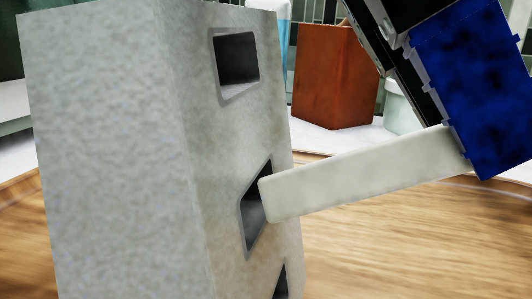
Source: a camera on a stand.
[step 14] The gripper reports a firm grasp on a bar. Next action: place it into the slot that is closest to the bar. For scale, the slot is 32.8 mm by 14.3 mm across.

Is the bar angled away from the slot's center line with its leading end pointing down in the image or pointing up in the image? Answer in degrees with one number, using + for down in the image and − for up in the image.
13.9
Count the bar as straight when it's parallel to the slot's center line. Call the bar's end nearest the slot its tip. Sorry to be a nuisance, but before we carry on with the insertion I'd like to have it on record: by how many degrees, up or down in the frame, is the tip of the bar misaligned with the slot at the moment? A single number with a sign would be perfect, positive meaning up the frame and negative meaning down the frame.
-13.9°
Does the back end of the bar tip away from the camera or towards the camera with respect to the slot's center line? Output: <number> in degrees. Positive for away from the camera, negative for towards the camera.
-3.2
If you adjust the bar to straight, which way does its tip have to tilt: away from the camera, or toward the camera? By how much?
Toward the camera, 3.2 degrees
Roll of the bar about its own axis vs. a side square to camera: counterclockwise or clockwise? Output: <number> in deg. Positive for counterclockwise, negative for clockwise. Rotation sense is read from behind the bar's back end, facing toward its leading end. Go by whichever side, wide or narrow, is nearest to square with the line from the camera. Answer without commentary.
-1.5
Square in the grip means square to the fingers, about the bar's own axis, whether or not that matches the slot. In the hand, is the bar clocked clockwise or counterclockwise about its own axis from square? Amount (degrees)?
Clockwise, 8.0°
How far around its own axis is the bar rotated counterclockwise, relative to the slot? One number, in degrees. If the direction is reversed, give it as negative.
-22.4
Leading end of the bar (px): (277, 198)
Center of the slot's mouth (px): (260, 199)
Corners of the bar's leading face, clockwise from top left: (254, 179), (286, 179), (295, 214), (266, 225)
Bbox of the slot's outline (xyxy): [239, 156, 275, 254]
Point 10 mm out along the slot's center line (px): (295, 199)
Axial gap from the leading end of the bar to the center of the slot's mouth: 4.9 mm
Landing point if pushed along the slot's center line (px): (260, 199)
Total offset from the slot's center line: 0.3 mm
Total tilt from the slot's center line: 14.3°
